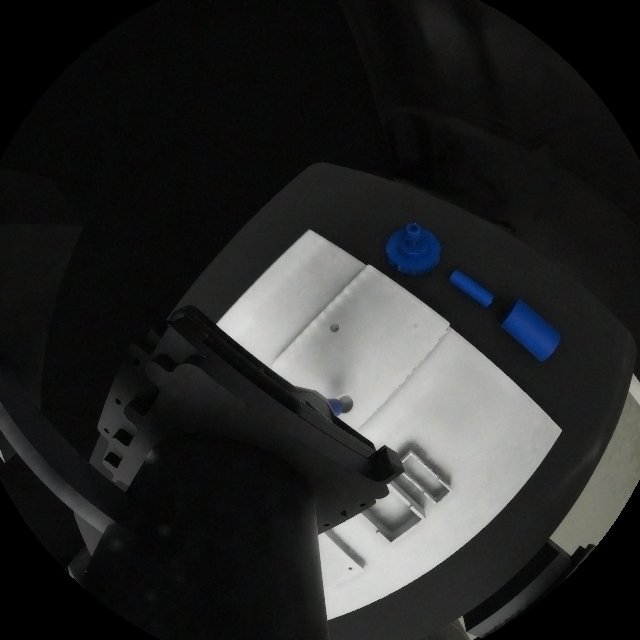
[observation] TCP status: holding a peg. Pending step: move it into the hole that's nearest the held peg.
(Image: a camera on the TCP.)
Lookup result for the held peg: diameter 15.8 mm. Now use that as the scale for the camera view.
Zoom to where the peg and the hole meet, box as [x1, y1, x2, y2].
[270, 350, 370, 450]
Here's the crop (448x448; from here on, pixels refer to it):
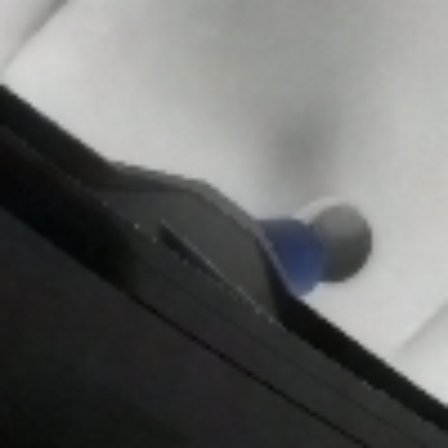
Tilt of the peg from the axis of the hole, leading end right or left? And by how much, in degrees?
Can't tell exactly from this view: somewhere between 18° left and 39° right. I'd look again from closer, or from another side.
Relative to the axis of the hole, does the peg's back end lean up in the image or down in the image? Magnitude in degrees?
Hard to tell from this view: somewhere between 25° up and 32° down. A closer look or another angle would help.
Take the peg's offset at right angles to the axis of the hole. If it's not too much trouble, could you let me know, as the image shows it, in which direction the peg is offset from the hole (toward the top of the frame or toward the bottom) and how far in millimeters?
Toward the bottom of the frame, 4.0 mm
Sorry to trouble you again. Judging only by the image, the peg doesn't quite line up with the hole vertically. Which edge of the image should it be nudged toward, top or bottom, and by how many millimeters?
Top, 4.0 mm
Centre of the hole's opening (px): [329, 240]
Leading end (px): [285, 259]
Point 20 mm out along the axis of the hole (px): [304, 236]
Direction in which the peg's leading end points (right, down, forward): [0.44, 0.26, 0.86]
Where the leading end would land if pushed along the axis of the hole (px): [311, 261]
